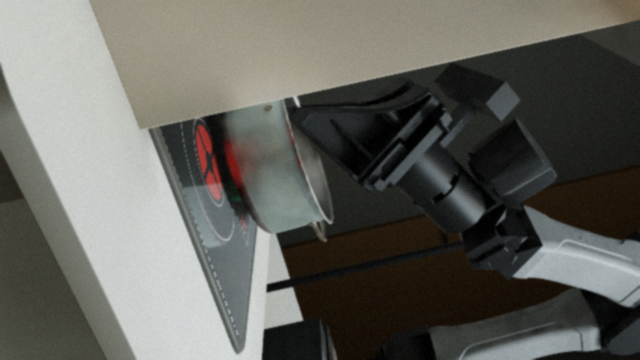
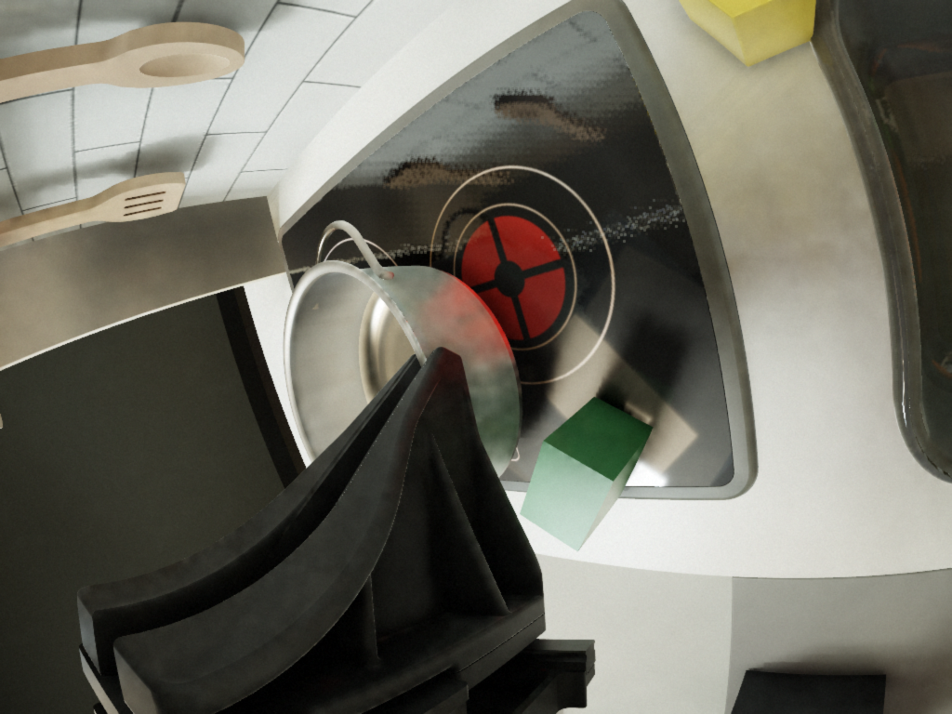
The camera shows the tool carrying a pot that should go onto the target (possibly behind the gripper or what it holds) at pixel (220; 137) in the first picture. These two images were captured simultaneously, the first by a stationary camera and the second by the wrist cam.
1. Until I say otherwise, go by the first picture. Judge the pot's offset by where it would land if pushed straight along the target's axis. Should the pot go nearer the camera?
Yes

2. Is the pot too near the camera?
No

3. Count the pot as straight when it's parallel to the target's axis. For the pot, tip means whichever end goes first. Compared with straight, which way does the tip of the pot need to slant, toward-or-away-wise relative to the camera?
Toward the camera

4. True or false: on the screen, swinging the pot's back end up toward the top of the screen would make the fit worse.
True

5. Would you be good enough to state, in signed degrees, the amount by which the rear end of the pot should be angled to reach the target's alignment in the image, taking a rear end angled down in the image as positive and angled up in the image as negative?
+5°

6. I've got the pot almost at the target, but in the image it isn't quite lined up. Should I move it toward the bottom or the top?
top

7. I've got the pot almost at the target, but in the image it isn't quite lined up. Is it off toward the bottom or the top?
bottom
